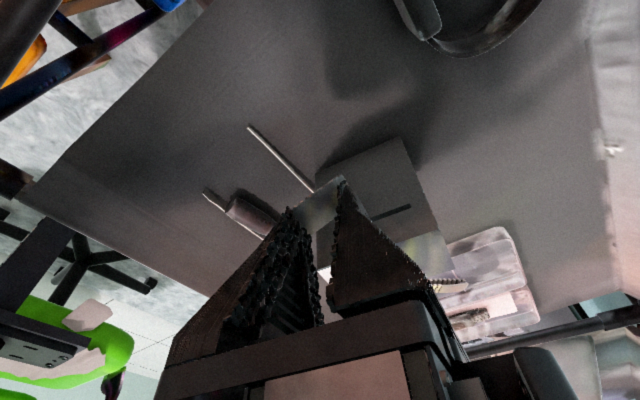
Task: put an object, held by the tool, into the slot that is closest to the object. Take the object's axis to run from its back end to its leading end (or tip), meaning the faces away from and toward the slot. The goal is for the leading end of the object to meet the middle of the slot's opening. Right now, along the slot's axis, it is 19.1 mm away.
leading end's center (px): (333, 219)
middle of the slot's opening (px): (382, 216)
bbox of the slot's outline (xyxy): [354, 202, 412, 228]
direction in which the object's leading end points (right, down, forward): [0.47, 0.64, 0.61]
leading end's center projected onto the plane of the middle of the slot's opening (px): (348, 240)
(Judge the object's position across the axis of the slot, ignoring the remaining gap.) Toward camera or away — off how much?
2.5 mm toward the camera.
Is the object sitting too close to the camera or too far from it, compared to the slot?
Too close
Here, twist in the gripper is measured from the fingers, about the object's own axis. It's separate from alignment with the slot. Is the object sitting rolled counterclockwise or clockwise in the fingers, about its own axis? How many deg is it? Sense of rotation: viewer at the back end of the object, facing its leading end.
counterclockwise, 21°
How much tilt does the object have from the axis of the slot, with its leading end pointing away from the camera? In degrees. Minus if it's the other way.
1
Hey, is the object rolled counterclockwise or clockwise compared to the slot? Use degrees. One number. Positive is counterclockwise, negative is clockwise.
22
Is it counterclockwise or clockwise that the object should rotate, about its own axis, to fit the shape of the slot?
clockwise
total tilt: 1°
